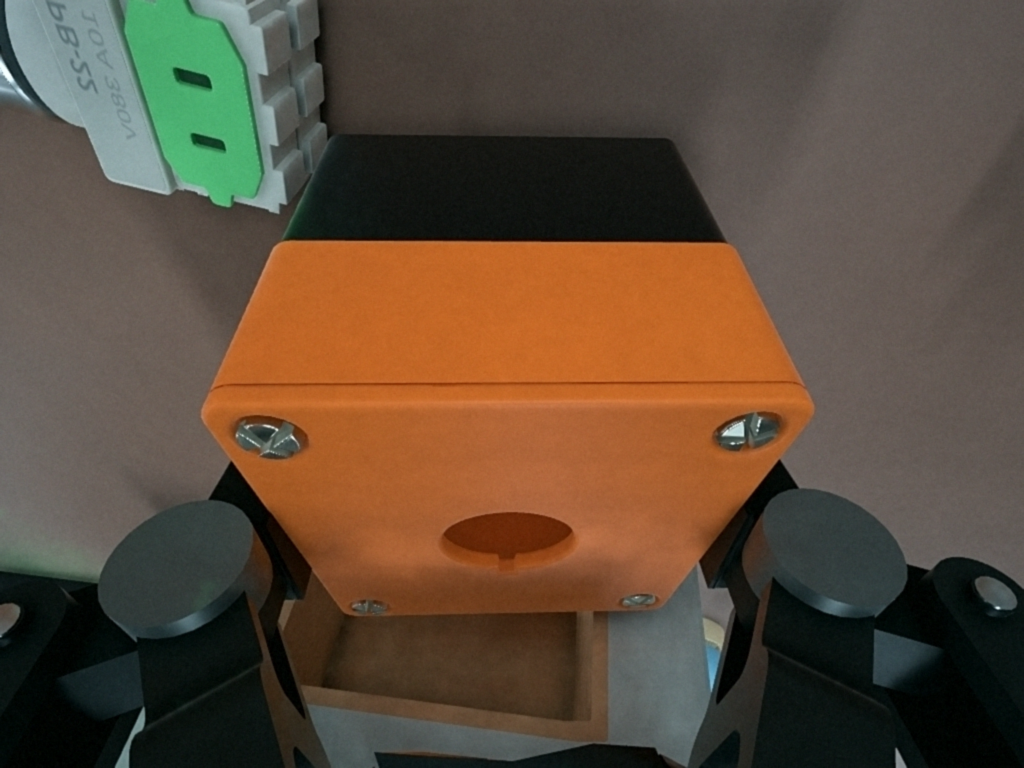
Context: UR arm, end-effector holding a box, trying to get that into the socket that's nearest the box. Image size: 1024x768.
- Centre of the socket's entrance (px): (454, 551)
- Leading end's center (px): (502, 482)
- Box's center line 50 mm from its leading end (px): (505, 353)
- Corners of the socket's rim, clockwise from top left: (361, 431), (596, 457), (591, 727), (264, 679)
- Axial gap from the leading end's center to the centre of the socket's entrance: 10.0 mm
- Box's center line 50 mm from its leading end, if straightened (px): (503, 347)
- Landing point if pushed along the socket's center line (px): (502, 501)
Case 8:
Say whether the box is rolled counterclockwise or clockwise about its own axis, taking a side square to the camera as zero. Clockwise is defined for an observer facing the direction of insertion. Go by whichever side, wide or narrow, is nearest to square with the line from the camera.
Counterclockwise
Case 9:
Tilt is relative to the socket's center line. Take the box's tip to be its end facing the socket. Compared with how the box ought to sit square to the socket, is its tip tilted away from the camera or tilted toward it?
Away from the camera
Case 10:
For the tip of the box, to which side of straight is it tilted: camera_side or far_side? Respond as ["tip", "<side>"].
["tip", "far_side"]
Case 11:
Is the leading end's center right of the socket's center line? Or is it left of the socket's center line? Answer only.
Right
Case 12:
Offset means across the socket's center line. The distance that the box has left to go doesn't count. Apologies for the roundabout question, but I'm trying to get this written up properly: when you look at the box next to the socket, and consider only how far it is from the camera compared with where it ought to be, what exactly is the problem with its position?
It's too far from the camera
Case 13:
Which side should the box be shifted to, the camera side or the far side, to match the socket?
The camera side, 13.4 mm.
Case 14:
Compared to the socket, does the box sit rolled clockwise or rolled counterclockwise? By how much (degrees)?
Counterclockwise, 9 degrees
